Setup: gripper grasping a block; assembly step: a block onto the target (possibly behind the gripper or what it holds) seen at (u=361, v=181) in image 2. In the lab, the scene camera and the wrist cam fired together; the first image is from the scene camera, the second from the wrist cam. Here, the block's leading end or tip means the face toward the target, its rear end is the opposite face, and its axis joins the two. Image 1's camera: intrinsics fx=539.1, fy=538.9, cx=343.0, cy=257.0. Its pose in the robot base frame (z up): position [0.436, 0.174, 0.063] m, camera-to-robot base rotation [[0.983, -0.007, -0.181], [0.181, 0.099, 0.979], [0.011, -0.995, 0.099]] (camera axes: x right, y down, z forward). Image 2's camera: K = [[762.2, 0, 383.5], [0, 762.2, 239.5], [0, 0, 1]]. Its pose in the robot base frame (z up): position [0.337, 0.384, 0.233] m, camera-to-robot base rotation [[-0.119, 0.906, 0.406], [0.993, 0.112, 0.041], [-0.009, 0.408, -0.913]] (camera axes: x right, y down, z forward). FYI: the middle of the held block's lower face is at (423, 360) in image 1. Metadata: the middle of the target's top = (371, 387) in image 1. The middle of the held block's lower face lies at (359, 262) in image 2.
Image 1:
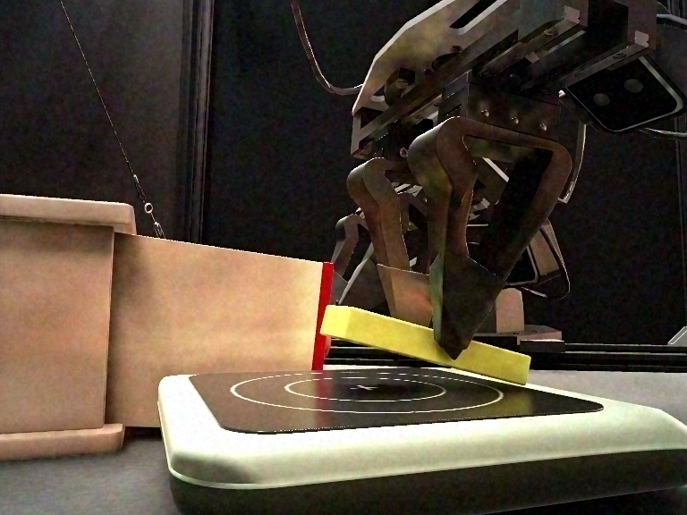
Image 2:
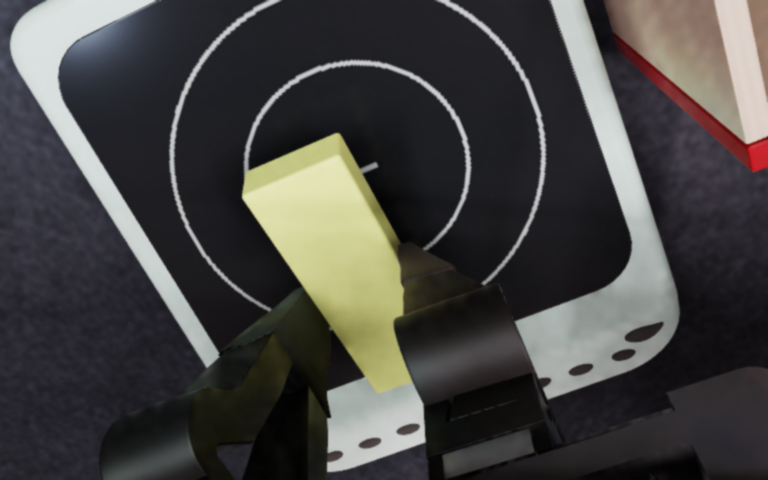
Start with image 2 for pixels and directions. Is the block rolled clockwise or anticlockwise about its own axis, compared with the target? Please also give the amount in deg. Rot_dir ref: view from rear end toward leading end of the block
0 degrees
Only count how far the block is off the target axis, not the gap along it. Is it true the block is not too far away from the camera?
No
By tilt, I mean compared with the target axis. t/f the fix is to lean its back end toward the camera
true
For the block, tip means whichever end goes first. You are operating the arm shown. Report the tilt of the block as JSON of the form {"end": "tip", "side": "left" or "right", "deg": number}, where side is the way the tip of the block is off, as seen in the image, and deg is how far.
{"end": "tip", "side": "left", "deg": 5}
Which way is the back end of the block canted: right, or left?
It's canted right.
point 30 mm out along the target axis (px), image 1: (372, 309)
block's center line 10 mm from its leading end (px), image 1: (428, 334)
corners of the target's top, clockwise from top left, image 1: (165, 373), (443, 365), (671, 408), (190, 442)
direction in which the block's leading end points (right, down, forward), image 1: [-0.24, 0.96, -0.15]
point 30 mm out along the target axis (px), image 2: (356, 223)
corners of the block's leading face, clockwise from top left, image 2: (244, 171), (339, 130), (454, 338), (374, 366)
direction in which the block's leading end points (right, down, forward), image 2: [-0.06, -0.60, 0.80]
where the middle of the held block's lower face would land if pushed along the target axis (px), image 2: (360, 246)
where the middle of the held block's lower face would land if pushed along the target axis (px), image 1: (423, 388)
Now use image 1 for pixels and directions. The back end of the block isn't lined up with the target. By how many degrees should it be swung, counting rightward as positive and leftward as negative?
-13°
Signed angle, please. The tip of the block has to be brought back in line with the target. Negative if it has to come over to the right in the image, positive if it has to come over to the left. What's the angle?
-13°
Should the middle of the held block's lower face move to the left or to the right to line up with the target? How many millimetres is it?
left, 20 mm
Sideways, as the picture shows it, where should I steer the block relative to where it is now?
Further left
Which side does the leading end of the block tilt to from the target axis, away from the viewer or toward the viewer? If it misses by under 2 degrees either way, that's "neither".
toward
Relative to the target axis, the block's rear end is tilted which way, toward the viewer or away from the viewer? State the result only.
away
